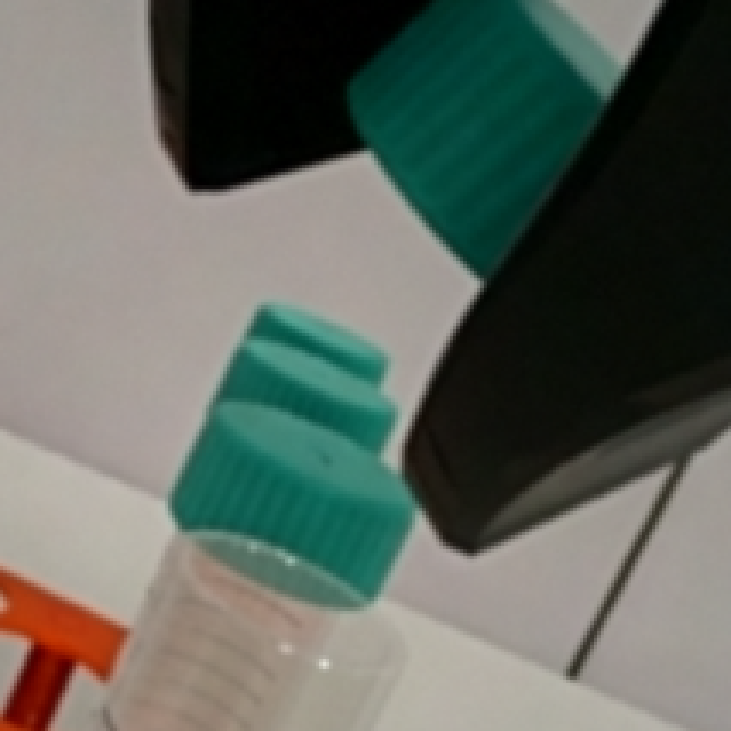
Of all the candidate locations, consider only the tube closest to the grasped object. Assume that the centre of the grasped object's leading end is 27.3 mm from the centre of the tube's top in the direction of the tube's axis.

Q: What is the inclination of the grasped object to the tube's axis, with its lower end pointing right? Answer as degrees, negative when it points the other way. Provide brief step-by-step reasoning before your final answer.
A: Lower end at (472, 209)
10 mm back along its center line: (609, 92)
If it were straight, that would be at (547, 51)
The difference has a component of 72.7 px right
At about 18.02 px/mm, that's 72.7 / 18.02 = 4.0 mm
Its top leans asin(4.0 / 10) = 24° that way, so its lower end points left
Answer: -24
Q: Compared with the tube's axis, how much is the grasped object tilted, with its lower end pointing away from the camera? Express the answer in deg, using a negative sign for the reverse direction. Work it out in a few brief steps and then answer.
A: If it were straight, the grasped object would be seen about 89° from end-on
It's seen about 77° from end-on
Its top leans 89 - 77 = 12° towards the camera, so its lower end points away from the camera
Answer: +12
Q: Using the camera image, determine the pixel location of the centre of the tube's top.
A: (289, 597)
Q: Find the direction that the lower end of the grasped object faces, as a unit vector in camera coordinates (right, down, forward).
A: [-0.62, 0.61, 0.50]
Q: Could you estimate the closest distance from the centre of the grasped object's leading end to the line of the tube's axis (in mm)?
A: 0.1 mm
